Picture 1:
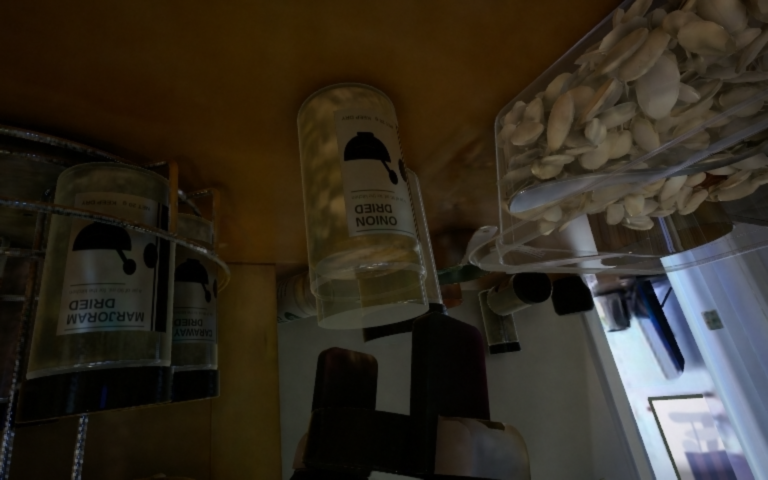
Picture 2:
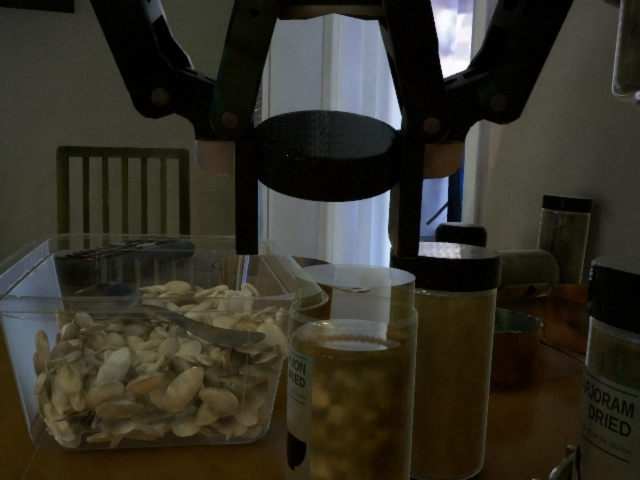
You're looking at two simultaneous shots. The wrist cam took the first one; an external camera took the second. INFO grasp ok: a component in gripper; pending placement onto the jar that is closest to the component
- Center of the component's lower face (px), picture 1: (388, 426)
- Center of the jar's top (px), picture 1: (374, 318)
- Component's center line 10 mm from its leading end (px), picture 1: (383, 465)
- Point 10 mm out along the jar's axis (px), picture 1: (378, 347)
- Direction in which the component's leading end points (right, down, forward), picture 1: [0.14, -0.82, 0.55]
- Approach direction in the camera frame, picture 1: [-0.14, -0.92, 0.35]
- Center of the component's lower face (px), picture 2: (326, 171)
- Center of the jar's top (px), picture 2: (354, 273)
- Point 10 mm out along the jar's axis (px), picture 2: (356, 243)
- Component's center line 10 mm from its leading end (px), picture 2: (328, 140)
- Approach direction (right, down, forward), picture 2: [-0.04, 0.99, 0.14]
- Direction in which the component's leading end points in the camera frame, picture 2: [-0.05, 0.88, 0.48]
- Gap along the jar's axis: 33.5 mm
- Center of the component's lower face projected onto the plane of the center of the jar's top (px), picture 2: (322, 278)
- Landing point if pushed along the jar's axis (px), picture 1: (372, 310)
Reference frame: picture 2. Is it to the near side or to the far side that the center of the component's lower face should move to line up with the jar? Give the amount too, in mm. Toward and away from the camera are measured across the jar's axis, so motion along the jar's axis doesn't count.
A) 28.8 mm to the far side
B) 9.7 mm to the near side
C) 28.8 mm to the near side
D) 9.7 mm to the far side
D
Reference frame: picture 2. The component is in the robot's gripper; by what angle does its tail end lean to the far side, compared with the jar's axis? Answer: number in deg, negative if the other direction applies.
-20
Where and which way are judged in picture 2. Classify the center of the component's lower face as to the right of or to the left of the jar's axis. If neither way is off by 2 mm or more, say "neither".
Left
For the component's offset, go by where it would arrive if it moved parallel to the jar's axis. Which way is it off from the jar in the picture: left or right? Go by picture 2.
Left
